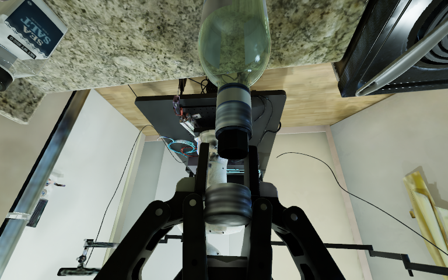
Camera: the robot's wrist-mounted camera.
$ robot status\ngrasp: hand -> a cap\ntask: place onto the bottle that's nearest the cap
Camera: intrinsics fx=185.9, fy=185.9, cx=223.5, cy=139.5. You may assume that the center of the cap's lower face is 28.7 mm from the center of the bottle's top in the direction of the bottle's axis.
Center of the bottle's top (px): [233, 154]
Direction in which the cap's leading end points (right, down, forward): [0.02, -0.80, 0.61]
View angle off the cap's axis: 68°
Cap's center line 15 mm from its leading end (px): [227, 215]
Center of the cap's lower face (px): [228, 191]
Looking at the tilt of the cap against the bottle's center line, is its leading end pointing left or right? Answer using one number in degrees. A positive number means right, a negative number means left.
-1
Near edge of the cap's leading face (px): [227, 182]
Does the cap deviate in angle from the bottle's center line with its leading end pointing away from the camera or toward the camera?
Away
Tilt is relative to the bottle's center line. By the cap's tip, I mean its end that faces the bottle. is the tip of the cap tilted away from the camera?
yes
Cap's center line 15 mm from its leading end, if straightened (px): [227, 216]
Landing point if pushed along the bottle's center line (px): [228, 151]
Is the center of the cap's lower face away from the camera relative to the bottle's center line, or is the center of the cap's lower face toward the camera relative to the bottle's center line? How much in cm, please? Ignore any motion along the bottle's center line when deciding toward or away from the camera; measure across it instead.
Toward, 0.41 cm
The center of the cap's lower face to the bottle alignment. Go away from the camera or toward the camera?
Away
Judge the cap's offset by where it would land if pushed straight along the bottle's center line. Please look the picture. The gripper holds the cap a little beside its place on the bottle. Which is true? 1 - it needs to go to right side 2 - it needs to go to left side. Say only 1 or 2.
1
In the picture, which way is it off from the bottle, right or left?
left
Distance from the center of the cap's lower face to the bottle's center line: 0.53 cm
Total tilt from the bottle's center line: 9°
